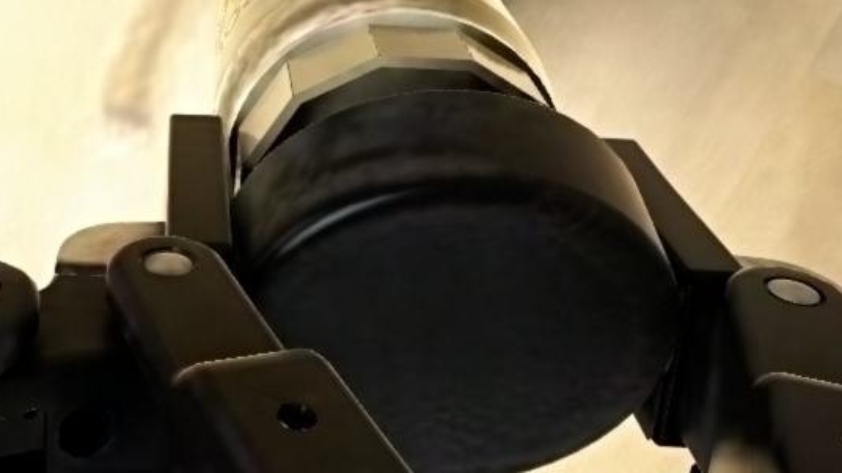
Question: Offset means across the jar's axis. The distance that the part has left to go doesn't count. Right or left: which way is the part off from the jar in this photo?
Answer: It's off to the right.

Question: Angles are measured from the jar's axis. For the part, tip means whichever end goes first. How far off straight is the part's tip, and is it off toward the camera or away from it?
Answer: 14°, toward the camera

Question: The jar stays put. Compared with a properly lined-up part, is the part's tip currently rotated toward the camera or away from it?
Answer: The tip is rotated 14° toward the camera.

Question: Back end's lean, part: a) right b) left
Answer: b

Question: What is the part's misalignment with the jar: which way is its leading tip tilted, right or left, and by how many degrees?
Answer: Right, 5 degrees

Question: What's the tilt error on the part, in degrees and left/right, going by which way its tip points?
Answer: 5° right
